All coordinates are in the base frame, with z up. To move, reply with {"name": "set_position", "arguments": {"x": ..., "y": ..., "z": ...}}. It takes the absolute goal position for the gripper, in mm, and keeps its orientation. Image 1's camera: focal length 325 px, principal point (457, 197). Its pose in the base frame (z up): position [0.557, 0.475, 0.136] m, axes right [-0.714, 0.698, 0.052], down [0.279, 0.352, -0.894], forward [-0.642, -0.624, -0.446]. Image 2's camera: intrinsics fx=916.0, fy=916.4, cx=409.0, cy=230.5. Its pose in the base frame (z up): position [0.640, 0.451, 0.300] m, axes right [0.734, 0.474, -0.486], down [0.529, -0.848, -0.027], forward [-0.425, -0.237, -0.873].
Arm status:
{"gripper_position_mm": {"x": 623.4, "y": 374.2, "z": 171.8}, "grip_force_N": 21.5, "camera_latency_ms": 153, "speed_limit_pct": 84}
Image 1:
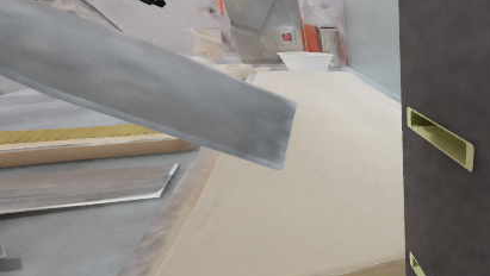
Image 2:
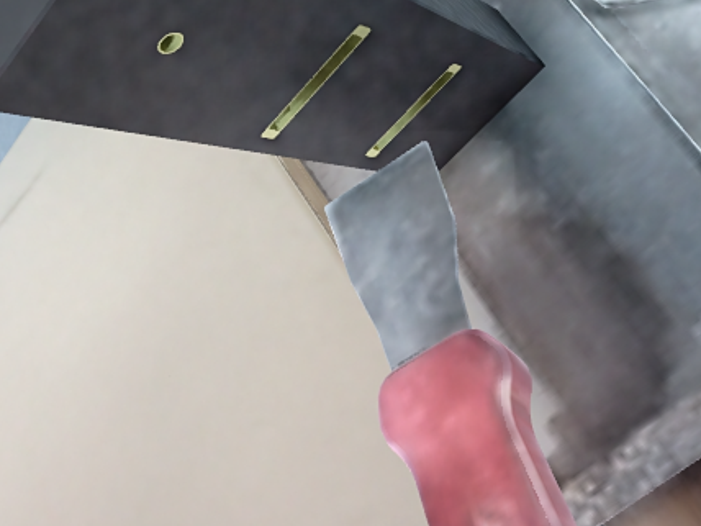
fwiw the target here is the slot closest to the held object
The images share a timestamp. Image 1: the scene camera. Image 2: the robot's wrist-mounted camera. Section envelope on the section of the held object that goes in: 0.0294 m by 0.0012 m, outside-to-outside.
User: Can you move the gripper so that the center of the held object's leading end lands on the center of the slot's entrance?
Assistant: {"name": "set_position", "arguments": {"x": 594.9, "y": 383.5, "z": 169.2}}
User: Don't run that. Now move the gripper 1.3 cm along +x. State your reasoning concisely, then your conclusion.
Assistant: Now at {"x": 623.4, "y": 374.2, "z": 171.8}
Move by {"x": 13.0, "y": 0.0, "z": 0.0}
x: 623.4 + 13.0 = 636.4
y: 374.2 + 0.0 = 374.2
z: 171.8 + 0.0 = 171.8
Answer: {"name": "set_position", "arguments": {"x": 636.4, "y": 374.2, "z": 171.8}}
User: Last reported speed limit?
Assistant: 84%
